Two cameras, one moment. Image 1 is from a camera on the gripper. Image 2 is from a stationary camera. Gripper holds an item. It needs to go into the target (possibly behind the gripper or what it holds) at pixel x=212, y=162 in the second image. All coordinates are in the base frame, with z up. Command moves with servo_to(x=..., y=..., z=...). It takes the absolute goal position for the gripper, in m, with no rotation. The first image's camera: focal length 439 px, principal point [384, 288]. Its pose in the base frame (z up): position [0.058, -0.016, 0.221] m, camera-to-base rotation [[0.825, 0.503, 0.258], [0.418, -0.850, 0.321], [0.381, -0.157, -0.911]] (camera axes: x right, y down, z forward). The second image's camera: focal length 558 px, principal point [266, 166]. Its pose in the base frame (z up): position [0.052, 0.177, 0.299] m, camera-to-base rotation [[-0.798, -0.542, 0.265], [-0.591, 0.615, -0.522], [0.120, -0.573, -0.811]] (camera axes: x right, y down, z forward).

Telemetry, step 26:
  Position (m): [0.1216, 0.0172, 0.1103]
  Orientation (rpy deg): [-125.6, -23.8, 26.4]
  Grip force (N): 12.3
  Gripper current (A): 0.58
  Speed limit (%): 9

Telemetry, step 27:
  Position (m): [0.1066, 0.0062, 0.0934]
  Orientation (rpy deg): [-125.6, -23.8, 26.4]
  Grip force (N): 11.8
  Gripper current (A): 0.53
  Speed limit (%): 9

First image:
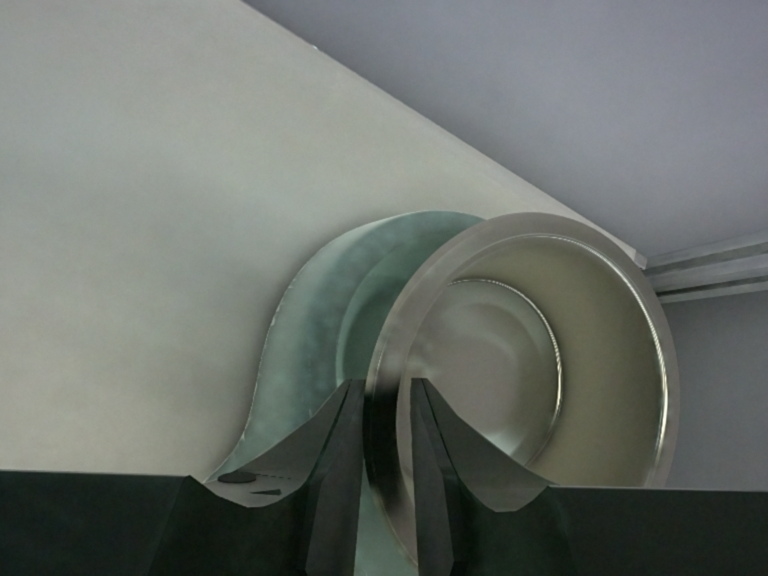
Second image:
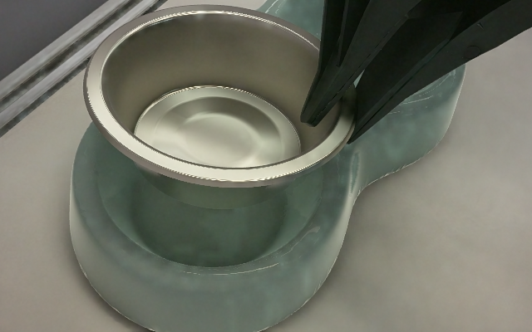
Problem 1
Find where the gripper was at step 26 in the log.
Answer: [0.1216, 0.0172, 0.1103]
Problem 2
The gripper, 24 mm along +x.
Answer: servo_to(x=0.1306, y=0.0062, z=0.0934)
